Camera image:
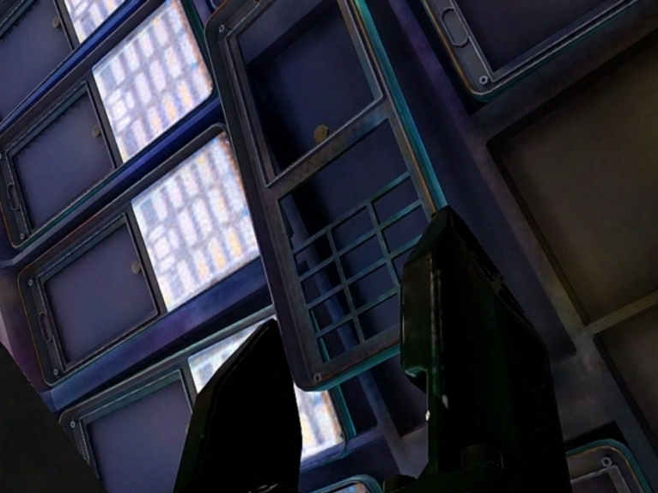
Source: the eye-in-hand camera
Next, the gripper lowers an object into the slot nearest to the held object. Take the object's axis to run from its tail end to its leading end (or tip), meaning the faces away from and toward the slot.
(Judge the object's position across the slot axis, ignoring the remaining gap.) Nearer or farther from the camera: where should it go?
nearer
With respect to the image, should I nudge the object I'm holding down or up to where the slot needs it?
down
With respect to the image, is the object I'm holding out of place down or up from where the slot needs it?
up
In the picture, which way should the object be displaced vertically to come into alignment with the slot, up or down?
Down
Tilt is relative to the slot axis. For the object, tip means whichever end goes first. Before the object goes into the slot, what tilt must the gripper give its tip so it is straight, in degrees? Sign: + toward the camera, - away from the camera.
-12°
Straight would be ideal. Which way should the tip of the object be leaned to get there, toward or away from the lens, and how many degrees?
Away from the lens, 12°
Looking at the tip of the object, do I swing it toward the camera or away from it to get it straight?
Away
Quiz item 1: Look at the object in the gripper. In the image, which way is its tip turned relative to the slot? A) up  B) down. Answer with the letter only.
B
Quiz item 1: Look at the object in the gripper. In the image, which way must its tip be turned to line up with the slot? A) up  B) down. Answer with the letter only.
A
